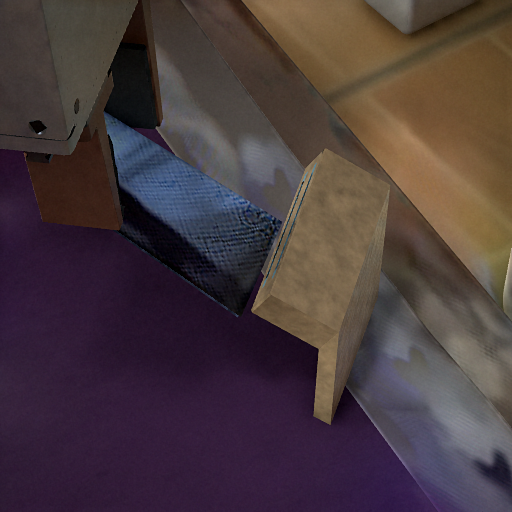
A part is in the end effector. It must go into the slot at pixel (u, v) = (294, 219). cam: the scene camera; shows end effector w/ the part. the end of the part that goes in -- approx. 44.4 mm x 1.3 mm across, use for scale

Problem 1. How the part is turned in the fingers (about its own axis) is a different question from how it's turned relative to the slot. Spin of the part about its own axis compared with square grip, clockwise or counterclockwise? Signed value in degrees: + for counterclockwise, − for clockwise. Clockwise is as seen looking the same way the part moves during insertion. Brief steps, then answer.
Across its leading end, its midline runs from x=243, y=319 to x=281, y=222
Square in the fingers, that would run from x=247, y=316 to x=277, y=226
So it's rolled about 7° clockwise
Answer: -7
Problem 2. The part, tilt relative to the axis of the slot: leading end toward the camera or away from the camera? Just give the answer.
Away
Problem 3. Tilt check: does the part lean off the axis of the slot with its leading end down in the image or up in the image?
Down
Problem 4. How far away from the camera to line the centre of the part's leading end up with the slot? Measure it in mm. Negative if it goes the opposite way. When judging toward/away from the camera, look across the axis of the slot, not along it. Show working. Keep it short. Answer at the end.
Leading end at x=263, y=270, slot at x=294, y=219
Gap along the axis ≈ 3.4 mm
Pushed straight in, it lands at x=271, y=274
Its miss has a component of 6.6 px toward the camera
Scale that way ≈ 0.61 px/mm
Offset = 6.6 / 0.61 = 10.8 mm
Answer: 10.8
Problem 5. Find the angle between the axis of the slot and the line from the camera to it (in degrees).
78
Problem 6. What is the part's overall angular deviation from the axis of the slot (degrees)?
6
